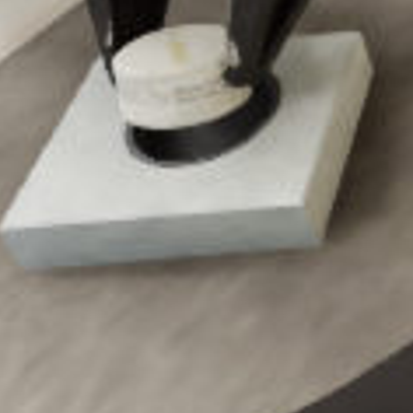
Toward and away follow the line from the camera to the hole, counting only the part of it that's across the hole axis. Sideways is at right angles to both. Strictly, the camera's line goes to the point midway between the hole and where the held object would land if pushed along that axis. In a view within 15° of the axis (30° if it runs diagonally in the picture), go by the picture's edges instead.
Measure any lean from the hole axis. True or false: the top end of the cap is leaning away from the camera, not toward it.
True
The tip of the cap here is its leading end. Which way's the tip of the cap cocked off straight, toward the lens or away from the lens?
Toward
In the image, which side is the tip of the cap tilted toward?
Left
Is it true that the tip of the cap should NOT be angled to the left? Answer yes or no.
yes
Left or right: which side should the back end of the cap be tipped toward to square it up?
Left
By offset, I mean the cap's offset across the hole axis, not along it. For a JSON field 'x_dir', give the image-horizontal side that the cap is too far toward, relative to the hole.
left
